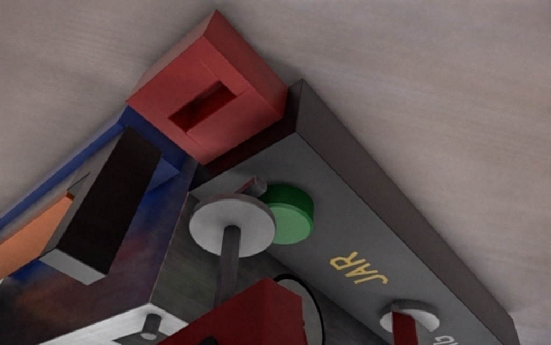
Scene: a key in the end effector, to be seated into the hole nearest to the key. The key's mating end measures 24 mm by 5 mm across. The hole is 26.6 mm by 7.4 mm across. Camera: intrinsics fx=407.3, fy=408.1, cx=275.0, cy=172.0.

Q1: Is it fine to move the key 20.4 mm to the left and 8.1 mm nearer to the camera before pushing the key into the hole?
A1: Not yet. Swing the key's rear end 5° to the left and 7° further from the camera, pivoting on its leading end. Turn it 6° clockwise, as seen from its rear end. Then make that move, and slide it straight in.
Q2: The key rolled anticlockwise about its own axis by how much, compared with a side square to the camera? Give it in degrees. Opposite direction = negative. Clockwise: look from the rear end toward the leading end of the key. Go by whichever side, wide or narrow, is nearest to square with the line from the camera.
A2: -36
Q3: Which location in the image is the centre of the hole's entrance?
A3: (200, 107)
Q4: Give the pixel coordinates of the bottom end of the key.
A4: (236, 195)
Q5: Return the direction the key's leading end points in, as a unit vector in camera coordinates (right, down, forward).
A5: [0.01, -0.65, 0.76]
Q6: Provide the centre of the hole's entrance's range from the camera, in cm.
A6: 14.7 cm
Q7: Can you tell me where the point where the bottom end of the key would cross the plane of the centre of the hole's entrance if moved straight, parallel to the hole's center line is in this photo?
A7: (249, 142)
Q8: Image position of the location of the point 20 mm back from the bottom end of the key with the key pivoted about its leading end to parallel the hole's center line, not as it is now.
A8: (223, 246)
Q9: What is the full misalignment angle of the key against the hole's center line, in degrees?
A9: 8
